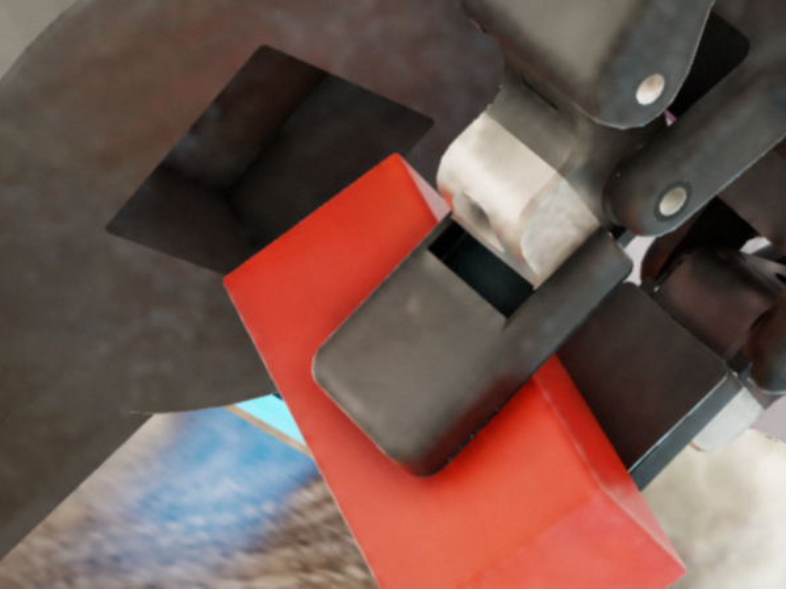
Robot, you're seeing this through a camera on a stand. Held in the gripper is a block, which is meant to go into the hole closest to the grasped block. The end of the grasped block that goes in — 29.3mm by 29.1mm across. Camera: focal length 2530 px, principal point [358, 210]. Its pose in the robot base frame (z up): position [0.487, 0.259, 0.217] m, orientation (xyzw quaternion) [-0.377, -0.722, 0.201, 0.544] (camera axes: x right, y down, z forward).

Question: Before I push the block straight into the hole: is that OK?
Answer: No. Roll the block 16.3° counterclockwise, as seen from its back end. Move the block 4.1 mm left and 7.6 mm to the near side. Then push it straight in.
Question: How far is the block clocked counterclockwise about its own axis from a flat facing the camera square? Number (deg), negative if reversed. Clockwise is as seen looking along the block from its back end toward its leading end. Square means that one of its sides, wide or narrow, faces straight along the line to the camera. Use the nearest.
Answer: 10.6
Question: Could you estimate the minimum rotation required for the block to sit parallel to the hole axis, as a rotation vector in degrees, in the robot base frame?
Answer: [1, -1, 0]
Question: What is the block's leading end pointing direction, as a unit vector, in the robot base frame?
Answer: [-0.76, -0.65, 0.02]
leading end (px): [357, 261]
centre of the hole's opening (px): [272, 175]
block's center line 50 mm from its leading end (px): [515, 540]
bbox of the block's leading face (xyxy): [218, 147, 489, 366]
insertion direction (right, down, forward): [-0.40, -0.66, 0.64]
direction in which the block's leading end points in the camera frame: [-0.39, -0.67, 0.63]
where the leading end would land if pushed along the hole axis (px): [316, 191]
